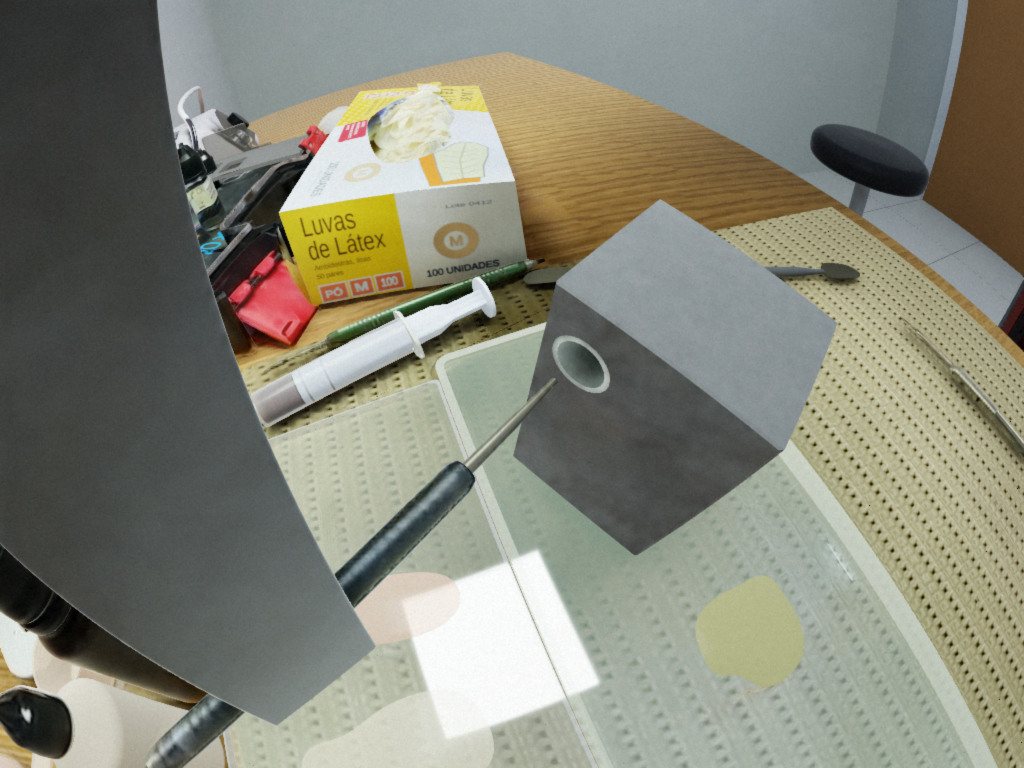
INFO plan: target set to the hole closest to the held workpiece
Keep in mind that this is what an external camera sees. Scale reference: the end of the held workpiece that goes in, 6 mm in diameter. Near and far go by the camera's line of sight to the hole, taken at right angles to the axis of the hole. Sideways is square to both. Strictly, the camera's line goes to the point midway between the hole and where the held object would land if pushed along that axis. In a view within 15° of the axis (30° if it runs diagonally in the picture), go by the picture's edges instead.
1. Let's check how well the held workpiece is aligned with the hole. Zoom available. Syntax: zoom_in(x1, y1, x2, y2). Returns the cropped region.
zoom_in(460, 290, 640, 470)
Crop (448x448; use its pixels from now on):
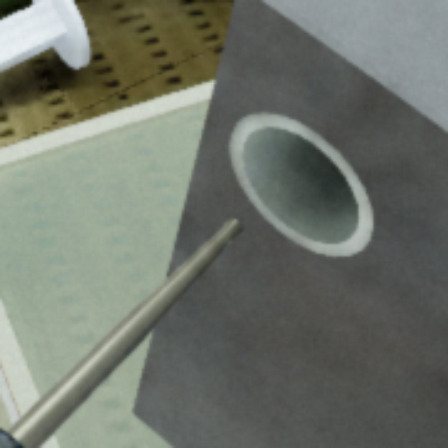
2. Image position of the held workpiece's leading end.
[240, 220]
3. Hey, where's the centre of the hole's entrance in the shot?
[299, 186]
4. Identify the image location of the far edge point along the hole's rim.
[271, 214]
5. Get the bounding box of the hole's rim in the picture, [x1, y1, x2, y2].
[242, 126, 359, 244]
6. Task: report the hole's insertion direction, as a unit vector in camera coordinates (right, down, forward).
[0.65, -0.61, 0.45]
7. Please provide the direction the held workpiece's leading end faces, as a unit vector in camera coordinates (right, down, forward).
[0.65, -0.62, 0.44]
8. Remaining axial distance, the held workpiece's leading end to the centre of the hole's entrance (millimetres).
2.9 mm
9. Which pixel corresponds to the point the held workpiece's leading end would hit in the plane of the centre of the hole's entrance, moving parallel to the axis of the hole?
[264, 197]
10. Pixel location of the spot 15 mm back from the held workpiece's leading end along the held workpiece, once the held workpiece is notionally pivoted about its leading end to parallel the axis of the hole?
[107, 351]
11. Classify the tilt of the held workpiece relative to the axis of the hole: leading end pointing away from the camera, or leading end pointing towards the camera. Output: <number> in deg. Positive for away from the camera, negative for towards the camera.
-1
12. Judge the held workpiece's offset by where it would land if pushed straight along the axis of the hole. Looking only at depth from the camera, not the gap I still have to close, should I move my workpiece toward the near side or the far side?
Toward the near side.
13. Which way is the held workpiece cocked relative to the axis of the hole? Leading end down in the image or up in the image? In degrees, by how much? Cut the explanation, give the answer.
1 degree up
